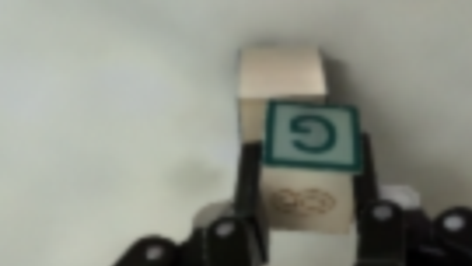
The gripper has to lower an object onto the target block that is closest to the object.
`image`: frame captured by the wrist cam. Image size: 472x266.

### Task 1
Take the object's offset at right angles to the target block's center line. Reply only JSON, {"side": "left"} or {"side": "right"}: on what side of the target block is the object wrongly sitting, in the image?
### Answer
{"side": "right"}

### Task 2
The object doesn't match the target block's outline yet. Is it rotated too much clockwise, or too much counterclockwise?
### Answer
It's rotated too much clockwise.

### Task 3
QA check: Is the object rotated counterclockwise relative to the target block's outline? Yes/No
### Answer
No

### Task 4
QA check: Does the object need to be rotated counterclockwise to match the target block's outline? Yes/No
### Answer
Yes

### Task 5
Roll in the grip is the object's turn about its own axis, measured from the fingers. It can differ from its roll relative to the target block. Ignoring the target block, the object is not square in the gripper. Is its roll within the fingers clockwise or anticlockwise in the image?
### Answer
Clockwise

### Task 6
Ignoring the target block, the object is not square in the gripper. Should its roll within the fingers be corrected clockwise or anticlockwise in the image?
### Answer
Anticlockwise

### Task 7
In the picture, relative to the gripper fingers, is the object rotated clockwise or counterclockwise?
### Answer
It's rotated clockwise.

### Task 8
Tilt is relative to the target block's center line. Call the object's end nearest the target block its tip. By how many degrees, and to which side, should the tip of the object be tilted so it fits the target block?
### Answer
5° to the left

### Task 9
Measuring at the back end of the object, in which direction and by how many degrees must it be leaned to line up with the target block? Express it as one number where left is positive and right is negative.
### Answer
-5°
